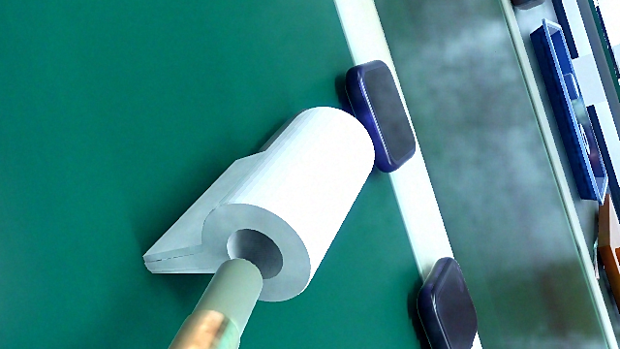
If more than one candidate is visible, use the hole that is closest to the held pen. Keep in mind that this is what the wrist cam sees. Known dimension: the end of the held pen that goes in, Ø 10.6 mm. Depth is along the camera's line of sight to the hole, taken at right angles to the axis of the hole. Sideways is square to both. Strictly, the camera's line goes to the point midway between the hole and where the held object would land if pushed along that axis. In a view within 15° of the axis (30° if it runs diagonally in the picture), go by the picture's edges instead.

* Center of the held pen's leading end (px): x=241, y=275
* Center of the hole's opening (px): x=254, y=254
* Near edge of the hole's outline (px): x=267, y=236
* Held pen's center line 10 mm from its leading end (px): x=225, y=305
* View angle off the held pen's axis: 39 degrees
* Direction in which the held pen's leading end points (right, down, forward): [0.19, -0.42, 0.89]
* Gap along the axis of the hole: 3.5 mm
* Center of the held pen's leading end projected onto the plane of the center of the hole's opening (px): x=249, y=265

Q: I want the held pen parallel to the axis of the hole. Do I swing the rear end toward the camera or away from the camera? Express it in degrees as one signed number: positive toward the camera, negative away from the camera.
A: -9

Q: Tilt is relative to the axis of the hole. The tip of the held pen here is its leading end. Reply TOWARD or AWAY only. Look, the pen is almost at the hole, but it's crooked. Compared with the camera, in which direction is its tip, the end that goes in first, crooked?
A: AWAY

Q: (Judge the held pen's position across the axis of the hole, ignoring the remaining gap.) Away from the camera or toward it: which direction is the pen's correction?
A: Toward the camera.

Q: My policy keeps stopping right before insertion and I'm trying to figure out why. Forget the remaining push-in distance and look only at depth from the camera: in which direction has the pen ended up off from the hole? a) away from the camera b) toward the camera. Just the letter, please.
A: a

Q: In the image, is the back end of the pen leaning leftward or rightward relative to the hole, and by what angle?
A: Rightward, 5°

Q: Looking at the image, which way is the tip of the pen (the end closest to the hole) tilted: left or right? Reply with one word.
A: left
